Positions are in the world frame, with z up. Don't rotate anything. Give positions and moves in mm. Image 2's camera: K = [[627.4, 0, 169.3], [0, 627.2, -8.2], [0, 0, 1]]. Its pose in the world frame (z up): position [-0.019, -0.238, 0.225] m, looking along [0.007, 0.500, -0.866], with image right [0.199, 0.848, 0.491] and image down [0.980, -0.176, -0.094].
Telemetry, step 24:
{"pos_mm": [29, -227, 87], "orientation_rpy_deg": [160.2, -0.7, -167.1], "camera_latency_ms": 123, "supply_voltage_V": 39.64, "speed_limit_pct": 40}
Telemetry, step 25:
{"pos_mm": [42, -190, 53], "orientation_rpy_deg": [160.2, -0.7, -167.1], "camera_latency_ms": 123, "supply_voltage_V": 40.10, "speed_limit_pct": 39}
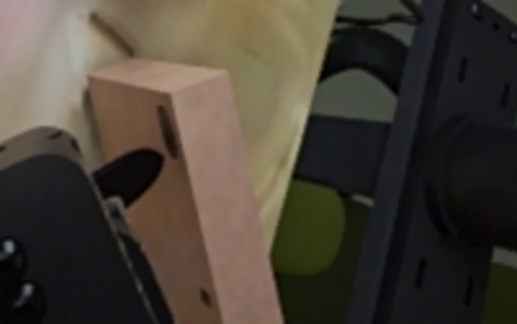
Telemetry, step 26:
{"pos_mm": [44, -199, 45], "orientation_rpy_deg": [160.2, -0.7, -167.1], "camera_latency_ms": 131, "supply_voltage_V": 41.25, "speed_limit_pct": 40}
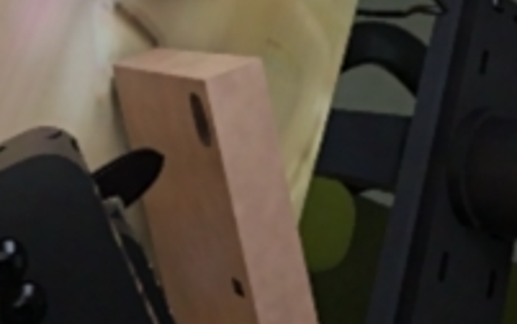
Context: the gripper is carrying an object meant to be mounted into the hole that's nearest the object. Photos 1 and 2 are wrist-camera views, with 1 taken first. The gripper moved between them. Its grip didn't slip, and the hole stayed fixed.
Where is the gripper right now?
[44, -199, 45]
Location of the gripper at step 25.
[42, -190, 53]
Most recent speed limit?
40%
